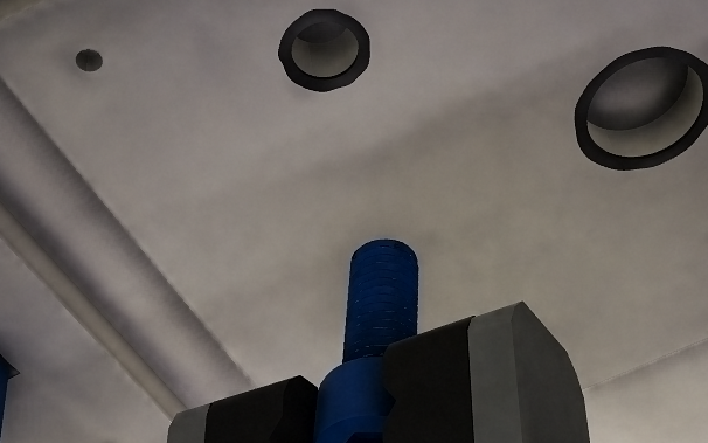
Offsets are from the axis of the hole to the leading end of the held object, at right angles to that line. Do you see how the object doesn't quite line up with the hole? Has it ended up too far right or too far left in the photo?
It's ended up too far right.
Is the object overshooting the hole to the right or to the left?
right
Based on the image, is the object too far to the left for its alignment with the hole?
No
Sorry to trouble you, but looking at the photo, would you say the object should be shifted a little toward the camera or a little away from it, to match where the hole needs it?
toward
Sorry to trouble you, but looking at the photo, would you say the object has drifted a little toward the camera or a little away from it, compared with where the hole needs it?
away
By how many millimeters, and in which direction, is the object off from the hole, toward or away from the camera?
8.6 mm away from the camera
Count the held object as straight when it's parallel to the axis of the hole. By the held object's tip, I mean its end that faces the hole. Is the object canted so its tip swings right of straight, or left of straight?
Right
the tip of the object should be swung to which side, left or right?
left
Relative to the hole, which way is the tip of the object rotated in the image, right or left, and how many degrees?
Right, 10.3 degrees
